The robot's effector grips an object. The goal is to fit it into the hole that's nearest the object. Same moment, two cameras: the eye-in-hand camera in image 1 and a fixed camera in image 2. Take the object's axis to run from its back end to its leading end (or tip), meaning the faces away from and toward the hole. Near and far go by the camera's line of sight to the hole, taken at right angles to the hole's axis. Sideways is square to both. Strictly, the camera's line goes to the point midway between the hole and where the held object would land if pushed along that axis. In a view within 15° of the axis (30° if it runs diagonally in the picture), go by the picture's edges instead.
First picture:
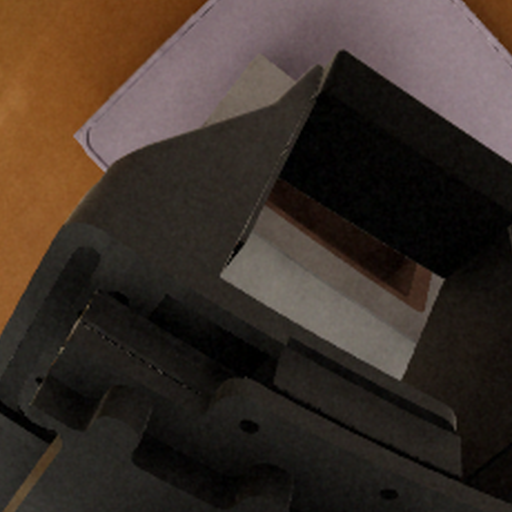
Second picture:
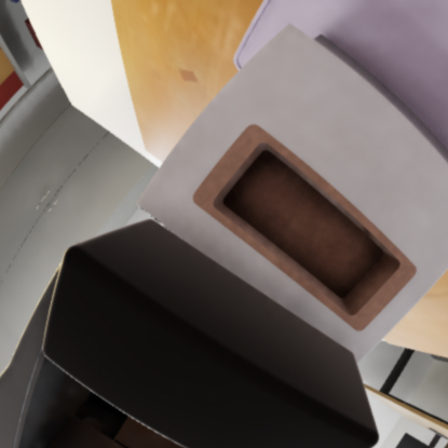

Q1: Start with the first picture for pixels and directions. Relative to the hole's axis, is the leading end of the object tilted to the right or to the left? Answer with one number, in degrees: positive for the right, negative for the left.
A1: 1
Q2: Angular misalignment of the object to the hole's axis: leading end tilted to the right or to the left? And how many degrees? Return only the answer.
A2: right, 1°
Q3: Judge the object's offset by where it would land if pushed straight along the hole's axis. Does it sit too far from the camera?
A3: No.
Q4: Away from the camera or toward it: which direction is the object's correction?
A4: Away from the camera.
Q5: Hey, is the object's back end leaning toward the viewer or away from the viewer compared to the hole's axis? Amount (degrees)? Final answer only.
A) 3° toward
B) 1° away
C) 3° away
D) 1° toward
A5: A
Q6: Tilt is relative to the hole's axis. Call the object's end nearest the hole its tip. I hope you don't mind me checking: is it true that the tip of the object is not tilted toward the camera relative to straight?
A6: Yes
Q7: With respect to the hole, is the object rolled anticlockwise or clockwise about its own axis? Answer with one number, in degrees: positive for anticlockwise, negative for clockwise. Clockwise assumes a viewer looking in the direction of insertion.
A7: 4
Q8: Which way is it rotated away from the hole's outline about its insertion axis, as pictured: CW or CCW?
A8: CCW
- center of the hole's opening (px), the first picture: (339, 219)
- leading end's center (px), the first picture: (363, 201)
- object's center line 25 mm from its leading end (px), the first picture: (427, 135)
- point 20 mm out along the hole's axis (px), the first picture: (382, 177)
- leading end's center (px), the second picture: (230, 323)
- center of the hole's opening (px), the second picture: (311, 232)
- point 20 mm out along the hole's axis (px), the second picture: (321, 245)
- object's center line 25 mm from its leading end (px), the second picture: (197, 404)
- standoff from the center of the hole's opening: 0.027 m
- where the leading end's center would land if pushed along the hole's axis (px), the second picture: (243, 284)
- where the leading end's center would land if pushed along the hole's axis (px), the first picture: (301, 262)
